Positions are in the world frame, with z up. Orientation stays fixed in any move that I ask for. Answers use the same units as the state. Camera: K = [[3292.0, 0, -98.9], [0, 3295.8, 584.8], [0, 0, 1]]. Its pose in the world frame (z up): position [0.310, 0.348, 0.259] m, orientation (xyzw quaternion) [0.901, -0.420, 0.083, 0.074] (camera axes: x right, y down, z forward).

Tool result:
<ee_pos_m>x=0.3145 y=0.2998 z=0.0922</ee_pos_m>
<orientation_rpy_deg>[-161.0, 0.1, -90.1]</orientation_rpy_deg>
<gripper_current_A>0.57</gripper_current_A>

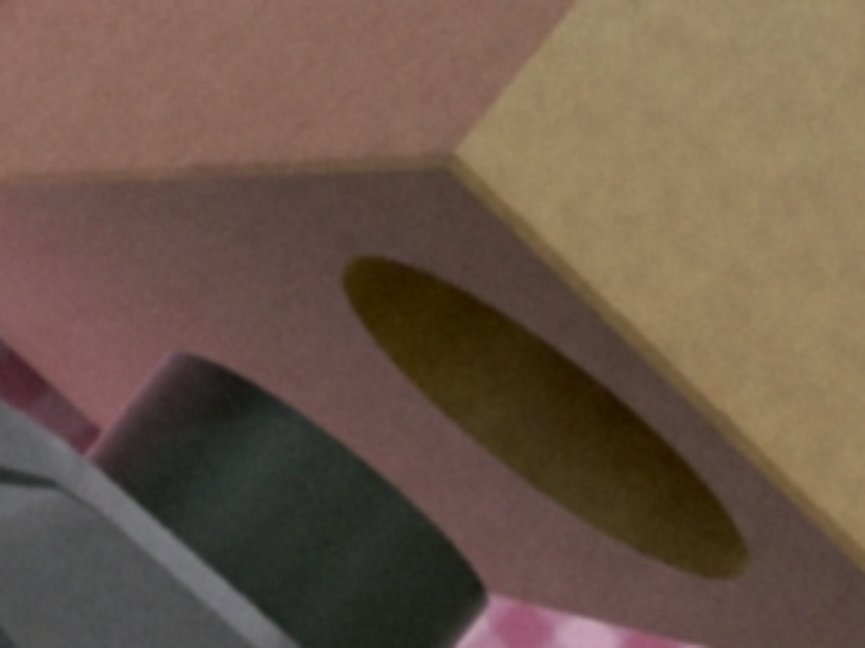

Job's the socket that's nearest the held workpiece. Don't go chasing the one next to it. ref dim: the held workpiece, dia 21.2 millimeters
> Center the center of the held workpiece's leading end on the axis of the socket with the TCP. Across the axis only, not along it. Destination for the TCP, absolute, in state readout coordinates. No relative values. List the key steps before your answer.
Now at x=0.3145 y=0.2998 z=0.0922
Move by x=0.0000 y=-0.0071 z=0.0000
x: 0.3145 + 0.0000 = 0.3145
y: 0.2998 - 0.0071 = 0.2927
z: 0.0922 + 0.0000 = 0.0922
=> x=0.3145 y=0.2927 z=0.0922
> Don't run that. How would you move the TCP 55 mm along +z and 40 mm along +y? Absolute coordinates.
x=0.3145 y=0.3398 z=0.1472
